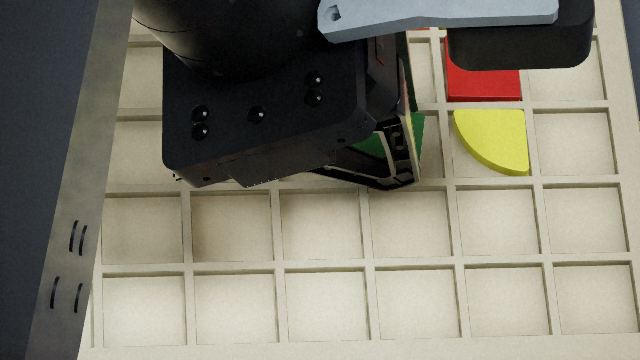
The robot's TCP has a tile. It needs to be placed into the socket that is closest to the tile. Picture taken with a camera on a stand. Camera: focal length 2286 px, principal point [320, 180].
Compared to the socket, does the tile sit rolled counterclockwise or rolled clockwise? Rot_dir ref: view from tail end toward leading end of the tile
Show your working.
Across its leading end, its midline runs from [346, 143] to [420, 152]
Matched to the socket, that would run from [346, 149] to [420, 146]
So it's rolled about 11° clockwise
Answer: Clockwise
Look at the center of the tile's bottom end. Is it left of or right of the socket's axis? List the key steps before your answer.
Leading end at [383, 148], socket at [402, 144]
Gap along the axis ≈ 5.3 mm
Pushed straight in, it lands at [382, 155]
Its miss has a component of 18.1 px left
Scale that way ≈ 2.96 px/mm
Offset = 18.1 / 2.96 = 6.1 mm
Answer: Left
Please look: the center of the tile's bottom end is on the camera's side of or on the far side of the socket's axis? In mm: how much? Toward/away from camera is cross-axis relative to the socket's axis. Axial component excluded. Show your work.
Leading end at [383, 148], socket at [402, 144]
Gap along the axis ≈ 5.3 mm
Pushed straight in, it lands at [382, 155]
Its miss has a component of 15.2 px towards the camera
Scale that way ≈ 2.54 px/mm
Offset = 15.2 / 2.54 = 6.0 mm
Answer: 6.0 mm to the camera's side
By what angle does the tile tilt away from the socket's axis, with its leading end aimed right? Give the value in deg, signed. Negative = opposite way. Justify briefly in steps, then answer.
Leading end at [383, 148]
10 mm back along its center line: [385, 133]
If it were straight, that would be at [386, 132]
The difference has a component of 0.9 px left
At about 3.02 px/mm, that's 0.9 / 3.02 = 0.3 mm
Its tail end leans asin(0.3 / 10) = 2° that way, so its leading end points right
Answer: 2
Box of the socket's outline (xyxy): [360, 110, 445, 179]
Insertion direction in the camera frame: [-0.07, 0.49, 0.87]
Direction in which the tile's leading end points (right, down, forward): [-0.04, 0.48, 0.87]
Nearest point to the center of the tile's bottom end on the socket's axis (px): [404, 136]
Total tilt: 2 degrees
